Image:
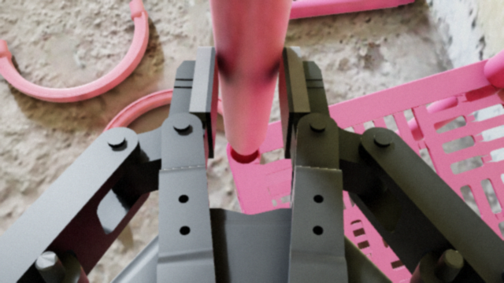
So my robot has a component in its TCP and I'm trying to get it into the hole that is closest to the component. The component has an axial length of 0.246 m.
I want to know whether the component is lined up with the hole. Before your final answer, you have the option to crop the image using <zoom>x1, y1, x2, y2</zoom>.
<zoom>190, 100, 290, 200</zoom>
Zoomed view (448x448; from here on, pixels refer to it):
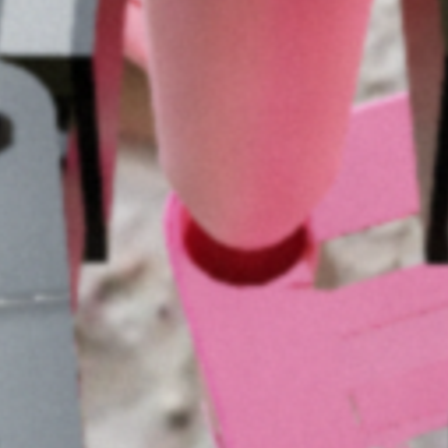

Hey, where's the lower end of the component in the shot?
(249,189)

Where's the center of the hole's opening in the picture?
(245,221)

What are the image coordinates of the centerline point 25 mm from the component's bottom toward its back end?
(251,141)

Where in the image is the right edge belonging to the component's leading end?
(311,189)

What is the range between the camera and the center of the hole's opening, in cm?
33.3 cm

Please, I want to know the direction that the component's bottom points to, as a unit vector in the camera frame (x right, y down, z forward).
[-0.02, 0.25, 0.97]

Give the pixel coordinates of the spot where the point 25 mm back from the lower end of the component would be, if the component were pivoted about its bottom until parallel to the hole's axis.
(248,148)

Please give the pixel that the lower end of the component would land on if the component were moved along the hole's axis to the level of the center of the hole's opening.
(250,231)

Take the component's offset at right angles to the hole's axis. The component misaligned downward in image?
Yes

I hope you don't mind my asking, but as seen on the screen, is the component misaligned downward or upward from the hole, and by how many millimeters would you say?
Downward, 1.6 mm

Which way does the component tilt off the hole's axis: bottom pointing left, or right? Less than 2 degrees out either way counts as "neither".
neither

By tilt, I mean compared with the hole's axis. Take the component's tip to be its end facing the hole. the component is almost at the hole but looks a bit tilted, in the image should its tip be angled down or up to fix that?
its tip should be angled up.

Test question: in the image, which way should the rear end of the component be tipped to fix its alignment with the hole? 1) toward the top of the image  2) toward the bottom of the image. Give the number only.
2
